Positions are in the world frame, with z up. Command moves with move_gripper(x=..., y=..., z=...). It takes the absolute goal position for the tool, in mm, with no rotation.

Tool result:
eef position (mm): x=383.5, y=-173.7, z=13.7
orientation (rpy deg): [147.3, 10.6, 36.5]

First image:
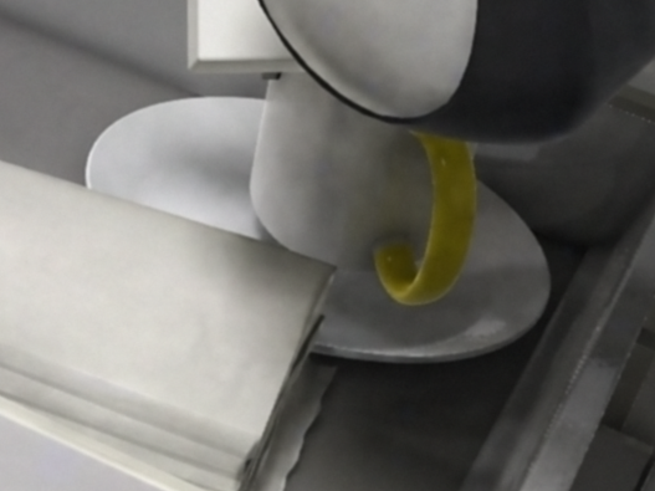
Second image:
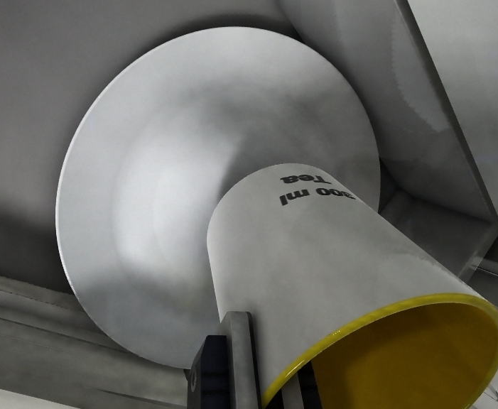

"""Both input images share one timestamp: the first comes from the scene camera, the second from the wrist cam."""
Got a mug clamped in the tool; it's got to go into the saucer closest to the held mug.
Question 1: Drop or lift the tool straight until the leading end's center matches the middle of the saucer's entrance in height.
move_gripper(x=383.5, y=-173.7, z=1.7)
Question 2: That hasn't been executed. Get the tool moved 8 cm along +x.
move_gripper(x=463.5, y=-173.7, z=13.7)
